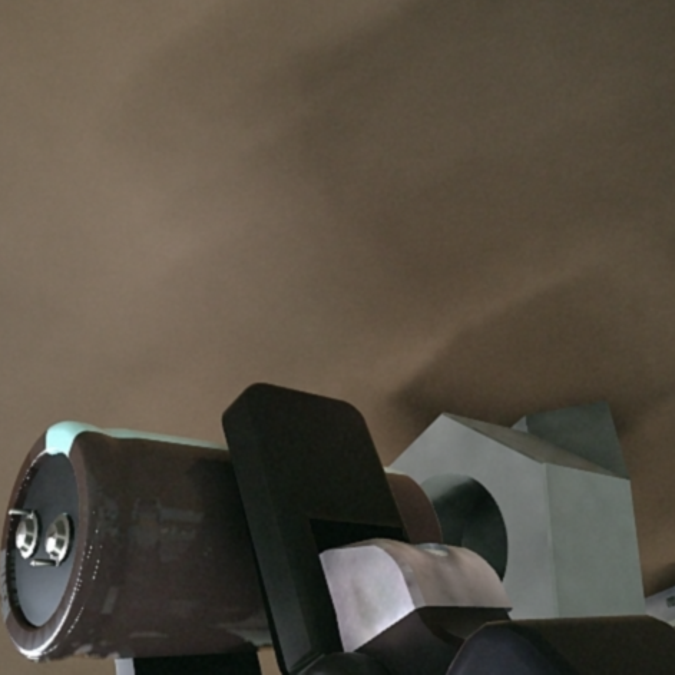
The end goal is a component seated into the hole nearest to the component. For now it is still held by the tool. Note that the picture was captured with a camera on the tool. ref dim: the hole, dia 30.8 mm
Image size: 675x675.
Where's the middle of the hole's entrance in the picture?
[447, 545]

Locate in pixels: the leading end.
[381, 553]

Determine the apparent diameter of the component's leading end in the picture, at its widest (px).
178 px

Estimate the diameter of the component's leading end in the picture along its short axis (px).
122 px

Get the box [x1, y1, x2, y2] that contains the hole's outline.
[395, 472, 507, 623]

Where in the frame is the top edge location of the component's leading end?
[384, 467]

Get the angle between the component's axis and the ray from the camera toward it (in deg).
45°

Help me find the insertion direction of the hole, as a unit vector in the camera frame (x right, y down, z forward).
[0.77, 0.22, 0.59]

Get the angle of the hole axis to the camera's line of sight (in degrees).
41°

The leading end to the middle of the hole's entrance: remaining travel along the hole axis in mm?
32 mm

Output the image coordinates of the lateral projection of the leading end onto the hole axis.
[331, 535]

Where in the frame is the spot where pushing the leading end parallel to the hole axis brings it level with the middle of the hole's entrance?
[499, 562]

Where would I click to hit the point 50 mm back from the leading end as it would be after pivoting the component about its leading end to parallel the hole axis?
[114, 533]

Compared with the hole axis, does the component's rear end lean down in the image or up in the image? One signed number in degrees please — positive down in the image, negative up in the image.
1

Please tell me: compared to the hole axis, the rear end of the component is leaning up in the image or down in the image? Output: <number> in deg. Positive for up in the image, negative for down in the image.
-1

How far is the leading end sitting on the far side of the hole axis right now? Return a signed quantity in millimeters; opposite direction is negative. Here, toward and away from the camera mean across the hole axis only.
-13
